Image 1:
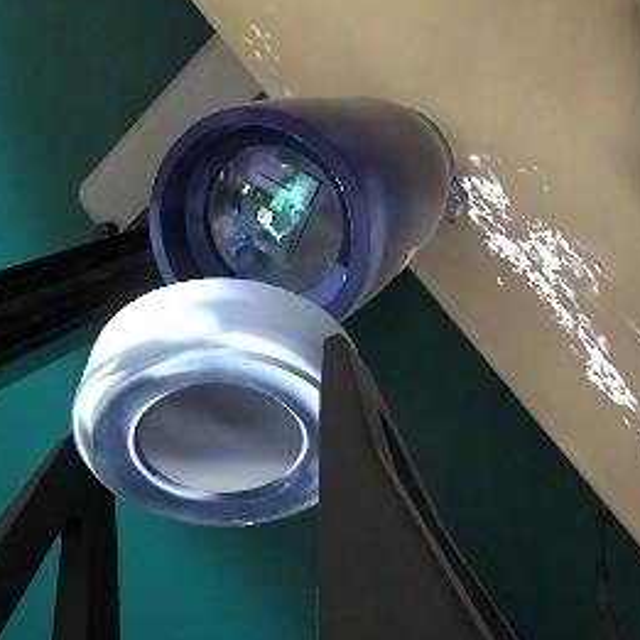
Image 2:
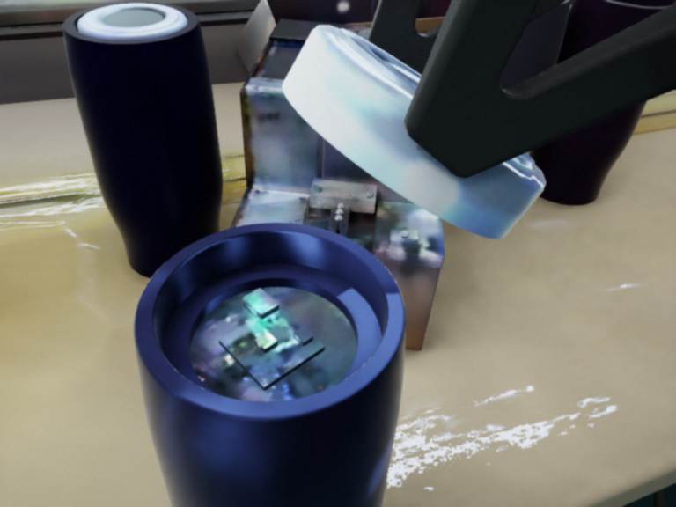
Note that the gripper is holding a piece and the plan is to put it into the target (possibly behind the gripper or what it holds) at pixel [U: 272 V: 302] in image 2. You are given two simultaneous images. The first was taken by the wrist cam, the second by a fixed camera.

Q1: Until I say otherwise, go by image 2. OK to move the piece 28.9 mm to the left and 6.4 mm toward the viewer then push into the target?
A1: No. Swing the piece's rear end 29° to the left and 14° toward the viewer, pivoting on its leading end. Then make that move, and push it straight in.
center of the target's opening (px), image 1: (250, 230)
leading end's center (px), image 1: (227, 385)
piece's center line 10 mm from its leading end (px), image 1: (223, 423)
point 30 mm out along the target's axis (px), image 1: (194, 254)
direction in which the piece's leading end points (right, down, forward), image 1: [-0.02, -0.49, 0.87]
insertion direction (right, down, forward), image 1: [0.38, -0.11, 0.92]
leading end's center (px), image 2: (397, 154)
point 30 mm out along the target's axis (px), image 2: (269, 212)
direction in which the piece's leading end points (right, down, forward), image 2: [-0.53, 0.76, 0.38]
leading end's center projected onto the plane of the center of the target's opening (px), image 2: (379, 290)
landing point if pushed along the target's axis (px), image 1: (301, 320)
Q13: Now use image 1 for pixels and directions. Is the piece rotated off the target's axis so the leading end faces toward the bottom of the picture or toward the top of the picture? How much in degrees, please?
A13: up, 22°
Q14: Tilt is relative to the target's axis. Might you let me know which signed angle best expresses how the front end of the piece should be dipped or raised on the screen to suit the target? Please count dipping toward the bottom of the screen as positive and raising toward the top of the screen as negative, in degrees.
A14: +22°
